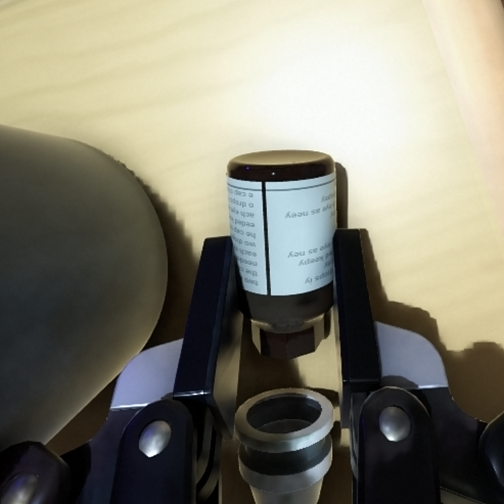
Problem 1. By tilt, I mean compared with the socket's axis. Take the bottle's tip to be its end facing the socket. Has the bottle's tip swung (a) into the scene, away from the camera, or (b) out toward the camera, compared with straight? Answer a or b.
a

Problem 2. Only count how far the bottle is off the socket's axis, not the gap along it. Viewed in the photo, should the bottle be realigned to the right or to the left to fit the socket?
Left

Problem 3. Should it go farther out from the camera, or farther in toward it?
Farther in toward the camera, 2.7 mm.

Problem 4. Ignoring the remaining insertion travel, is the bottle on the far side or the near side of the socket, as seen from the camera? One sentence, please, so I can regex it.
It is on the far side.
